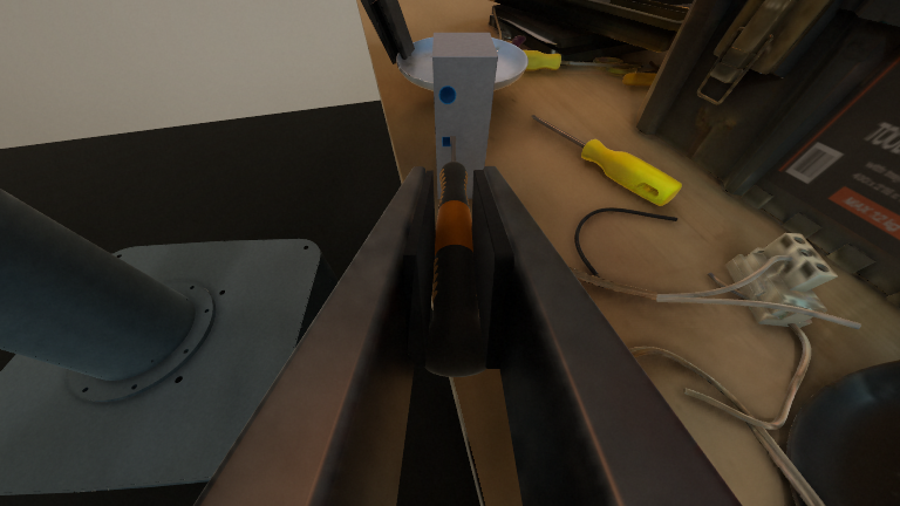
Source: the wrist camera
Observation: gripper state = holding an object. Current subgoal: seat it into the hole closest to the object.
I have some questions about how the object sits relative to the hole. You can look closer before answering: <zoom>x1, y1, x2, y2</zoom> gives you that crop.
<zoom>390, 70, 520, 200</zoom>
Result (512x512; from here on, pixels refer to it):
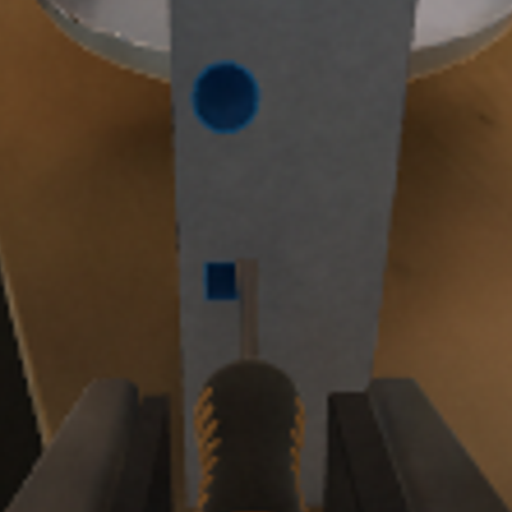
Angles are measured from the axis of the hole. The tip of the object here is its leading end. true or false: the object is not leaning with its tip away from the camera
false
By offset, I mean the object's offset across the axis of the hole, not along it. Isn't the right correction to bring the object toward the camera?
Yes
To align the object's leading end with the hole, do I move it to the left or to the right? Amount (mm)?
left, 2.1 mm
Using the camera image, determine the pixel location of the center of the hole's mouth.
x=225, y=98
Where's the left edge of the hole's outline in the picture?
x=195, y=100
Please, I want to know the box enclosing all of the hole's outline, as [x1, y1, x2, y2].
[195, 65, 256, 129]
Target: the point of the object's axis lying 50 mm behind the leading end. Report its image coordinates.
x=251, y=444
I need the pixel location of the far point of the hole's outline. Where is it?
x=227, y=129
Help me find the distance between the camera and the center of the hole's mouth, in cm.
20.1 cm
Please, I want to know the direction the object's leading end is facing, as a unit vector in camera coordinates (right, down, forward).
[0.00, -0.71, 0.70]
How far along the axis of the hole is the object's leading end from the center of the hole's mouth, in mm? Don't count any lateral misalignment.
34.1 mm
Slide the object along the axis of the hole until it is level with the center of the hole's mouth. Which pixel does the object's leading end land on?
x=241, y=149
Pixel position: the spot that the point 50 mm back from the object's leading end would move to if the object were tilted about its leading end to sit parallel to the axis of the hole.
x=259, y=488
